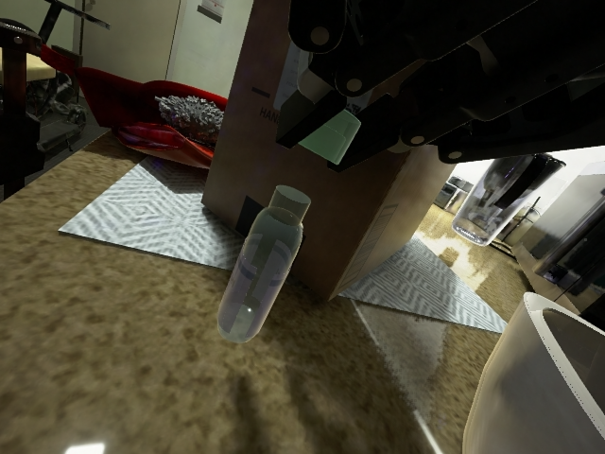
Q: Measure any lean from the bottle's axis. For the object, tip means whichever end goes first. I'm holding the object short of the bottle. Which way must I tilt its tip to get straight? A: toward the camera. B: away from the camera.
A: B

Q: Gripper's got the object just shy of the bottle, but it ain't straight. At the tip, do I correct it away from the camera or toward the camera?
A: Away

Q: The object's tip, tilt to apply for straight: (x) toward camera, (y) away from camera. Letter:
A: y

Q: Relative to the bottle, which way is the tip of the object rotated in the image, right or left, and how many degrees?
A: Left, 4 degrees

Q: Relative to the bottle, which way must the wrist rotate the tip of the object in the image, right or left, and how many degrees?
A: Right, 4 degrees

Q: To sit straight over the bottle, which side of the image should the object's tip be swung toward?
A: Right

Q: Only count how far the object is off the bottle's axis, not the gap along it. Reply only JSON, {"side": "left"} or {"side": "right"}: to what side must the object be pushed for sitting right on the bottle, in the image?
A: {"side": "left"}

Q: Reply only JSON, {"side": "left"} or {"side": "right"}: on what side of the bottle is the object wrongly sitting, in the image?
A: {"side": "right"}

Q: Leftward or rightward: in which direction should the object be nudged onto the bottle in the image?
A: Leftward
